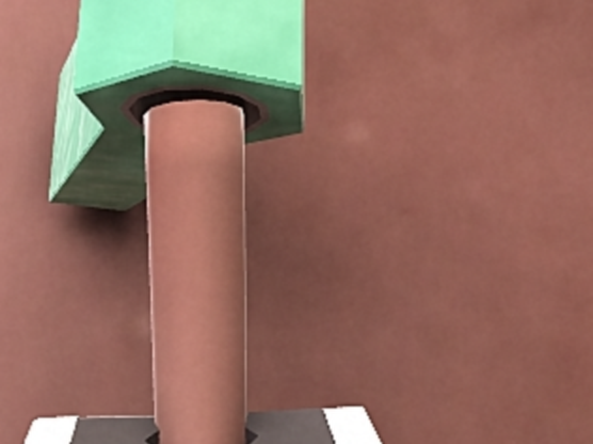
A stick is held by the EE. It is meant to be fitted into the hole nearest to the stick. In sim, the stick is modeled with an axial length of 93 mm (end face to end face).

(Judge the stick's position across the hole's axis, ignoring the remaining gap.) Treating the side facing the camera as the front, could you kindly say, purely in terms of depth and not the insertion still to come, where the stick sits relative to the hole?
In front of it

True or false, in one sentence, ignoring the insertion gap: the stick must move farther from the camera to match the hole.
True, it must move farther from the camera.

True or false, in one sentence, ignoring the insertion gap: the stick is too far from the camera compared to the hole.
False, it is not too far from the camera.

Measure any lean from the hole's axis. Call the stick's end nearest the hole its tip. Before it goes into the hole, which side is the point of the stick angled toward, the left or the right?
It's angled toward the left.

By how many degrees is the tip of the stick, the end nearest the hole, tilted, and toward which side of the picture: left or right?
4° to the left

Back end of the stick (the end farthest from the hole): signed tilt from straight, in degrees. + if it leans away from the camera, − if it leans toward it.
4°
